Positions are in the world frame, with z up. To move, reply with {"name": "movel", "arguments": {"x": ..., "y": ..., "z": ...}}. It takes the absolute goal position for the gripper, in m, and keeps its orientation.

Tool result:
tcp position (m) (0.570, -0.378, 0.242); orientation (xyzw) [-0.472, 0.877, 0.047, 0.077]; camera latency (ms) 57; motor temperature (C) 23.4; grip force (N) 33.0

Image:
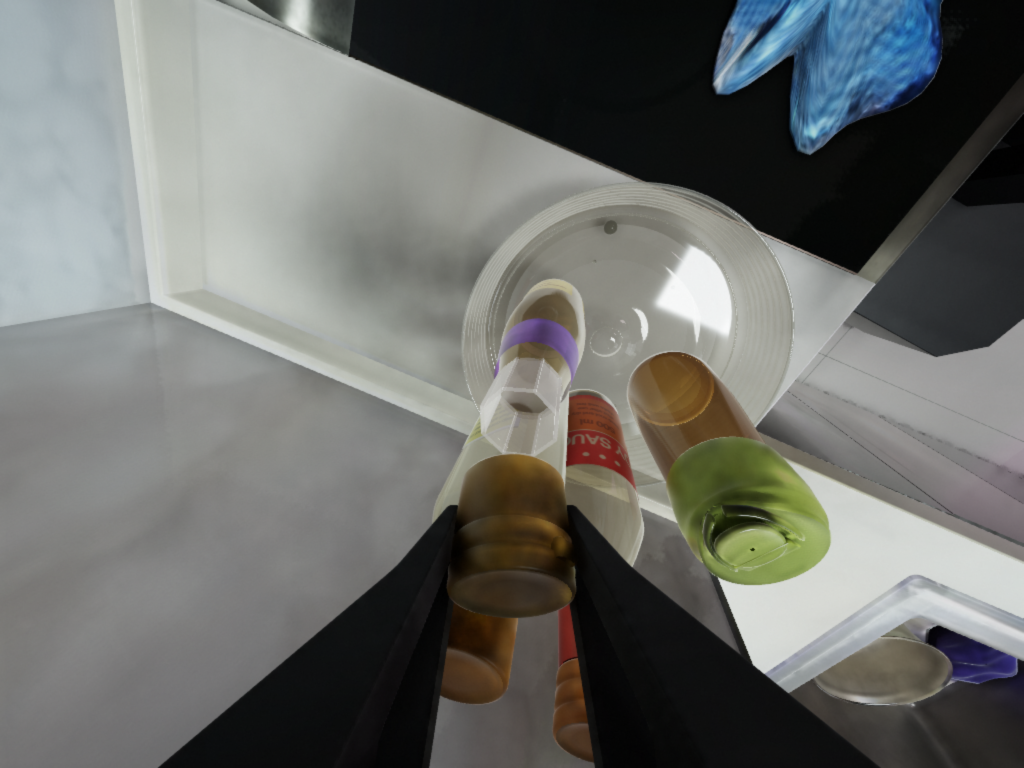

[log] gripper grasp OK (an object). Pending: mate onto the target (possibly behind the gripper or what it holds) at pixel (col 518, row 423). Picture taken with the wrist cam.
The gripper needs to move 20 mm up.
{"name": "movel", "arguments": {"x": 0.570, "y": -0.378, "z": 0.262}}

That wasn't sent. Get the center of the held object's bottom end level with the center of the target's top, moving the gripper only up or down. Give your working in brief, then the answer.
Now at (0.570, -0.378, 0.242)
Move by (0.000, 0.000, -0.010)
x: 0.570 + 0.000 = 0.570
y: -0.378 + 0.000 = -0.378
z: 0.242 - 0.010 = 0.232
So: {"name": "movel", "arguments": {"x": 0.570, "y": -0.378, "z": 0.232}}
